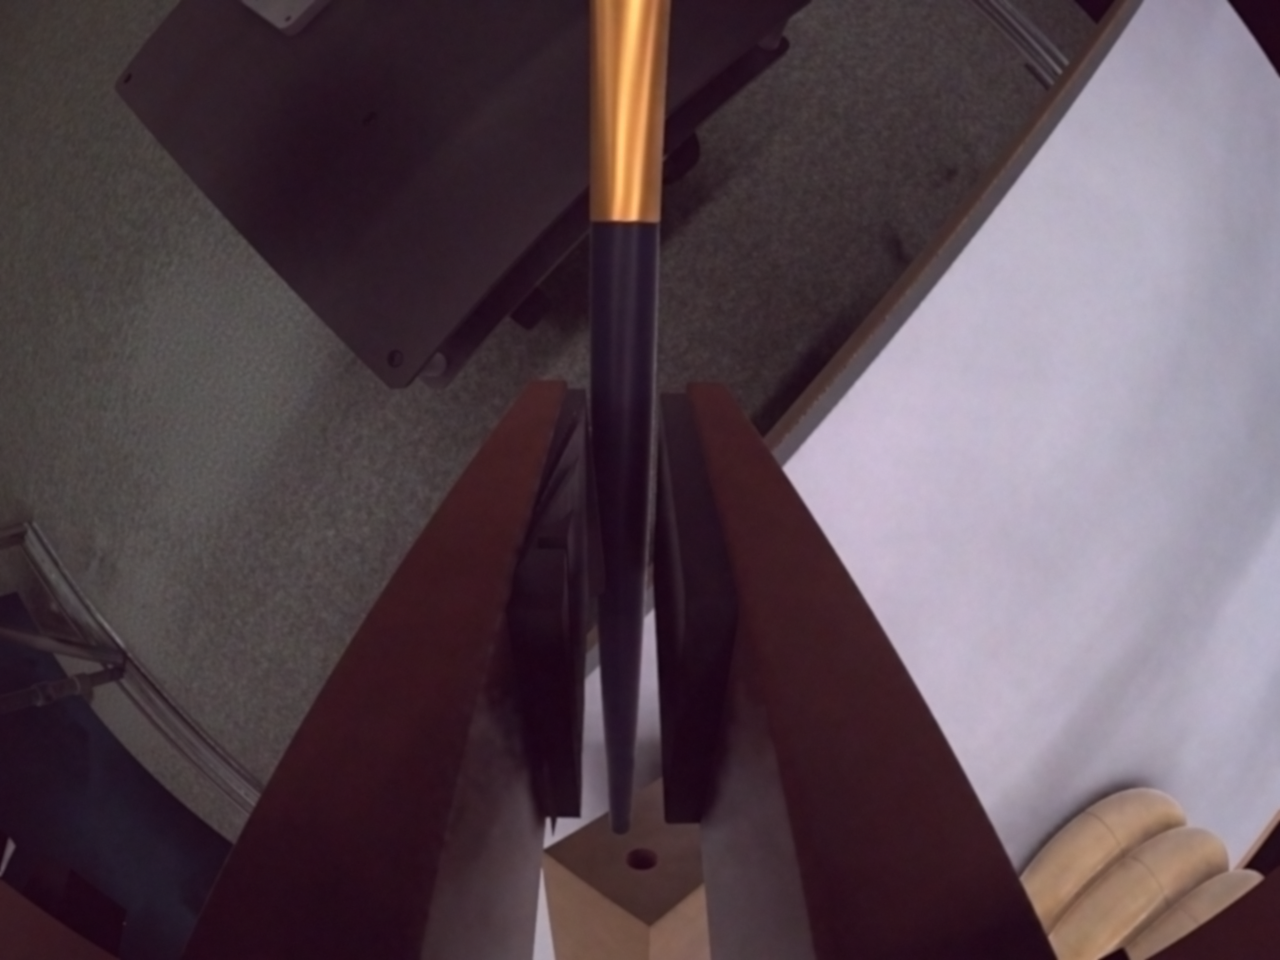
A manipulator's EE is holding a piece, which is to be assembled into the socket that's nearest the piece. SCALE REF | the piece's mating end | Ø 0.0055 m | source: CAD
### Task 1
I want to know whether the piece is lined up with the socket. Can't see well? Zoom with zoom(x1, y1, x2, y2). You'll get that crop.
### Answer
zoom(510, 690, 750, 930)
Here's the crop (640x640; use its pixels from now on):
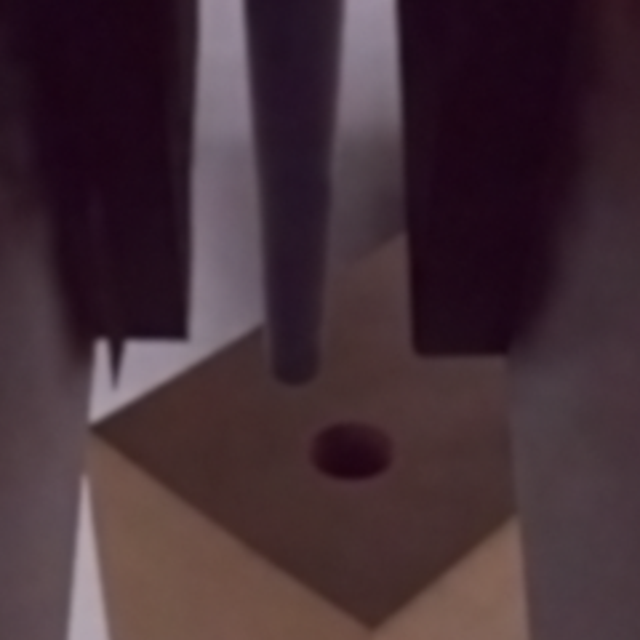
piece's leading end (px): (295, 373)
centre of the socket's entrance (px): (351, 451)
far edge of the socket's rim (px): (351, 422)
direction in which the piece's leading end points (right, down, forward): [-0.02, 0.90, 0.44]
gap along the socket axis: 12.4 mm
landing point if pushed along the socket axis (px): (297, 479)
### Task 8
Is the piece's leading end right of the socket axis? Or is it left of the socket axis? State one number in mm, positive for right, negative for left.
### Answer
-4.5
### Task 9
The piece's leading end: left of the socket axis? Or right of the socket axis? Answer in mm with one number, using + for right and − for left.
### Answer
-4.5
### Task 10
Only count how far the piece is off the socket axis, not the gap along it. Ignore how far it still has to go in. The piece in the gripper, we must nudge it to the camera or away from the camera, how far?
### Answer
Away from the camera, 3.5 mm.
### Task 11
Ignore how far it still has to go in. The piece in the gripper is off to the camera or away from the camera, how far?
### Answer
To the camera, 3.5 mm.
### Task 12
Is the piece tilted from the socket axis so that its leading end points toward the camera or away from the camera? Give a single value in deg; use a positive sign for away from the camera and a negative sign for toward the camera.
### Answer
+17.8
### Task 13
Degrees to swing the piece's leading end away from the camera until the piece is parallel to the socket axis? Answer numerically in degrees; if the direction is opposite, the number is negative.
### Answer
-17.8
